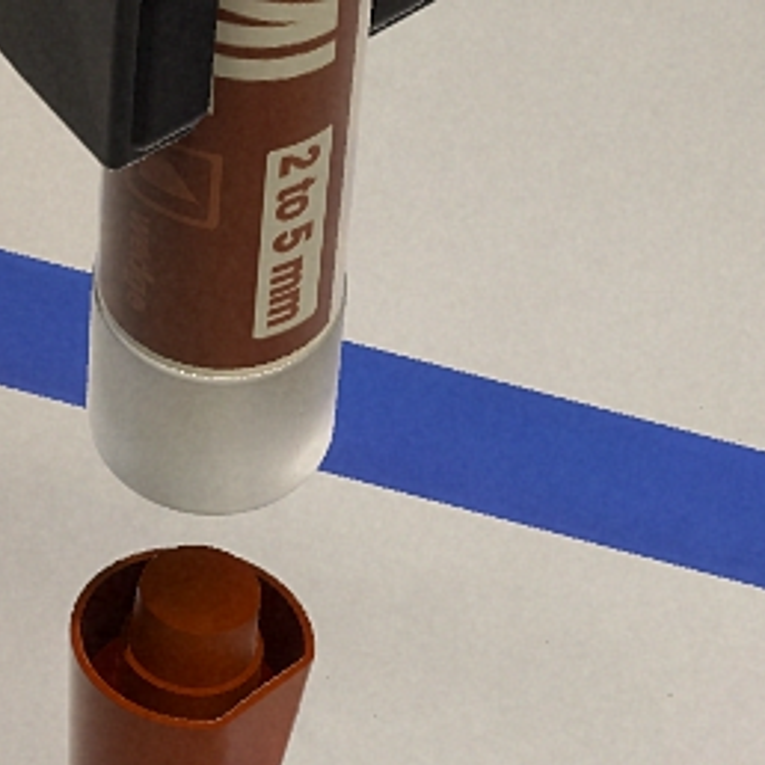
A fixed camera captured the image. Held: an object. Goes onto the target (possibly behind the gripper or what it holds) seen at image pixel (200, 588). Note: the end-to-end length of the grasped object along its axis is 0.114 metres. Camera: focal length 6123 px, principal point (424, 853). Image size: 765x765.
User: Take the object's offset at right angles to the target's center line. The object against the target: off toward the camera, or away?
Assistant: toward the camera
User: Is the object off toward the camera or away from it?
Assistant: toward
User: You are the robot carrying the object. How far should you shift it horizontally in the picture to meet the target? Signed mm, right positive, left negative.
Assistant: +1.2 mm
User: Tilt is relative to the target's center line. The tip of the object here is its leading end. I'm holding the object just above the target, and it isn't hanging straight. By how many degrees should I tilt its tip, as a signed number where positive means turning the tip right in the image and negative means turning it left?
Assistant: -3°
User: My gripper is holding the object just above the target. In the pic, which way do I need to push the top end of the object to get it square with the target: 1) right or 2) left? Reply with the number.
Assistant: 1
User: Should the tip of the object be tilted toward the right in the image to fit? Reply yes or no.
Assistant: no
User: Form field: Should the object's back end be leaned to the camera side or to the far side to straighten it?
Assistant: The back end should be leaned 9° to the far side.
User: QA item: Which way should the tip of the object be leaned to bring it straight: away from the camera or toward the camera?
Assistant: The tip should be leaned 9° toward the camera.
